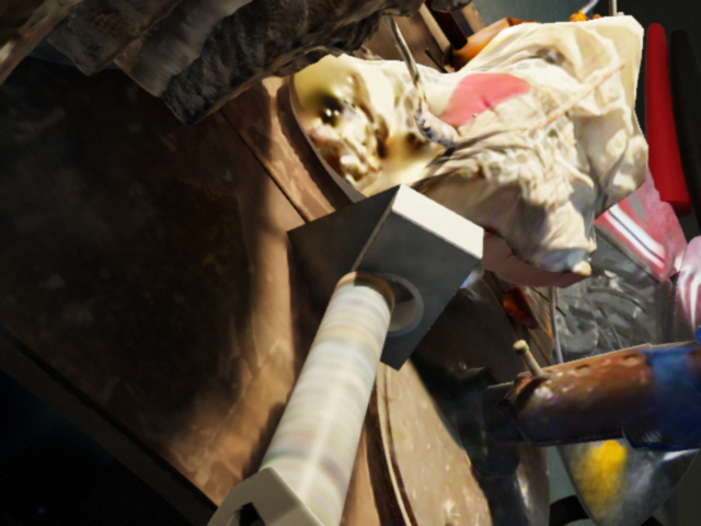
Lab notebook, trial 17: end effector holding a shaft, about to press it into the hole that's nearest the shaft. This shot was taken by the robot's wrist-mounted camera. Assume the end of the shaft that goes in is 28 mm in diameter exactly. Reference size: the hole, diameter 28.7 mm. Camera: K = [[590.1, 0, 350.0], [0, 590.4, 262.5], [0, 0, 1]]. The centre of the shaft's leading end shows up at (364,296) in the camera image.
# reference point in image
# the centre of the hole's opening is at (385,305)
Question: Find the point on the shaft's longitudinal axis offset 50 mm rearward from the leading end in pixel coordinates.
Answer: (341,364)
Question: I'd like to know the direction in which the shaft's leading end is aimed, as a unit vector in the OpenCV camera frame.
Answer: [0.20, -0.48, 0.86]
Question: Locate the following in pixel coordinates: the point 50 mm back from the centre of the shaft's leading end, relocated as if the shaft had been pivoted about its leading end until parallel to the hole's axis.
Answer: (339,364)
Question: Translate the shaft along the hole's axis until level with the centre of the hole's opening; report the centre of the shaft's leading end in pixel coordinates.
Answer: (365,295)
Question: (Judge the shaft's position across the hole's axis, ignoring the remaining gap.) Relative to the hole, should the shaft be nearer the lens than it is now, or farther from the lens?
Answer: Farther
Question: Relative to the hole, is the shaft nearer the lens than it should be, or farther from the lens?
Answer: Nearer
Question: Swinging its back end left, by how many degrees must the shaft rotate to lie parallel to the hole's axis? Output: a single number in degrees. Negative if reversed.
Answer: 1
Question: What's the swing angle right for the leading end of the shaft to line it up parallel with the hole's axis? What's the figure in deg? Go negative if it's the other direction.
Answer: 1
